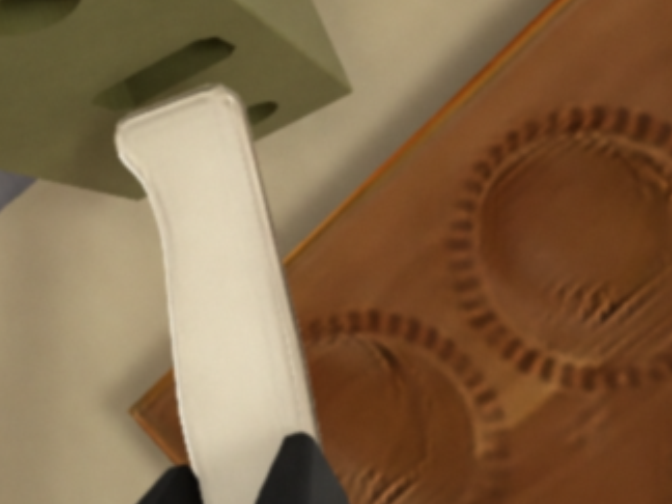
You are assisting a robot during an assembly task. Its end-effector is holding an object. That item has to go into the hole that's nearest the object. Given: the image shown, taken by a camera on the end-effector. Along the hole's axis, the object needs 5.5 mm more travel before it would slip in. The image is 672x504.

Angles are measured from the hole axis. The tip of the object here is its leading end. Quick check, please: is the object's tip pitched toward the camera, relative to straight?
No
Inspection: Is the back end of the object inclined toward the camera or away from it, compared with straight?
The back end is inclined 6° toward the camera.
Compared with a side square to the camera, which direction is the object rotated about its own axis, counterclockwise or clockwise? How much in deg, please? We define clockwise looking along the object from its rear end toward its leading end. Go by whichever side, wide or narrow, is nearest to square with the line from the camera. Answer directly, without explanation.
counterclockwise, 21°
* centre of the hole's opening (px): (163, 75)
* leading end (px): (177, 104)
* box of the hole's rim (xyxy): [91, 37, 235, 110]
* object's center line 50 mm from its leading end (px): (237, 408)
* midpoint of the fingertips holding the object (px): (256, 479)
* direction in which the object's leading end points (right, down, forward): [-0.20, -0.91, 0.36]
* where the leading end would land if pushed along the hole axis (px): (165, 74)
